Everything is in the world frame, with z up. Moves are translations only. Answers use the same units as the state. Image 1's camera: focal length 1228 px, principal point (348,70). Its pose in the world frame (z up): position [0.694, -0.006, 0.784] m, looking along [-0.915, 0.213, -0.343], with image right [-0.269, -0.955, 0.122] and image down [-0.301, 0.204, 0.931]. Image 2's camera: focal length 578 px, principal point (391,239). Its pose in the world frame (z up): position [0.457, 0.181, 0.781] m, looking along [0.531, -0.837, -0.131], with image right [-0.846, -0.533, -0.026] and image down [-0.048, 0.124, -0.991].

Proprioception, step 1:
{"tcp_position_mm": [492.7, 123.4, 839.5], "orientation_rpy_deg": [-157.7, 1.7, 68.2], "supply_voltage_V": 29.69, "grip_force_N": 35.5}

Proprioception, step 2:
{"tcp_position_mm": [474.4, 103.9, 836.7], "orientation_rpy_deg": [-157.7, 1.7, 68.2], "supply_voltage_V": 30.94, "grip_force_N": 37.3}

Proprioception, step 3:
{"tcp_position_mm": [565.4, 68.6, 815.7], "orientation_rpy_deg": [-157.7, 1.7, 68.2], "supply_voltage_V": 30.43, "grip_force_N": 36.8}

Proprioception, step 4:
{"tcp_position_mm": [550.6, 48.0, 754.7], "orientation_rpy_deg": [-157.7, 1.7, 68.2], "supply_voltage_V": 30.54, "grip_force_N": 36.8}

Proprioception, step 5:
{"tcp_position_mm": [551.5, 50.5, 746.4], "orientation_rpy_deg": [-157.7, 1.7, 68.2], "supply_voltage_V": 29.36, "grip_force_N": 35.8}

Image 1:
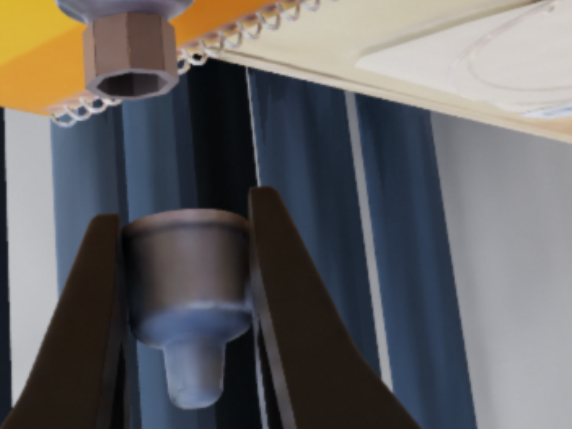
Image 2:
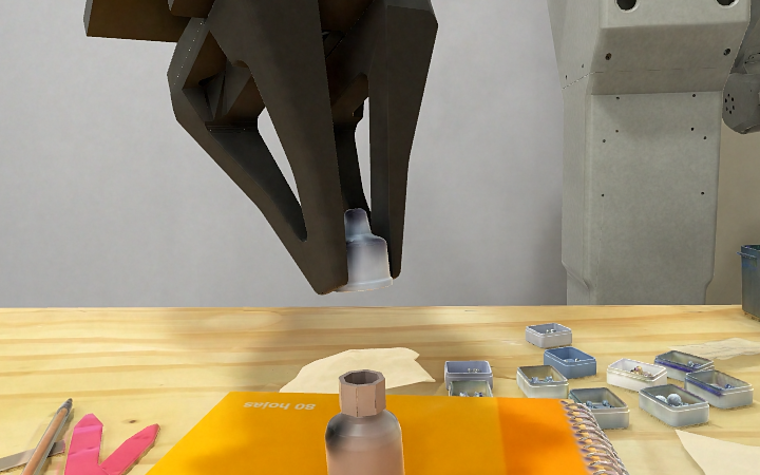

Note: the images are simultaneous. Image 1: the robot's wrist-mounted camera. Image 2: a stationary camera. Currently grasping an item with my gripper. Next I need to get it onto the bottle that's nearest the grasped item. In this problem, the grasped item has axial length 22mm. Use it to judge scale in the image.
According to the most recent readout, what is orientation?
[-157.7, 1.7, 68.2]

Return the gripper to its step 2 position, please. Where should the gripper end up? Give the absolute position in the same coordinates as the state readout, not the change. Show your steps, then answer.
Now at [551.5, 50.5, 746.4]
Move by [-77.1, 53.4, 90.3]
x: 551.5 - 77.1 = 474.4
y: 50.5 + 53.4 = 103.9
z: 746.4 + 90.3 = 836.7
=> [474.4, 103.9, 836.7]

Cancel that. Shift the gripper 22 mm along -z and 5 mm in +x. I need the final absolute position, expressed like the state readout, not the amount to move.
[556.5, 50.5, 724.4]
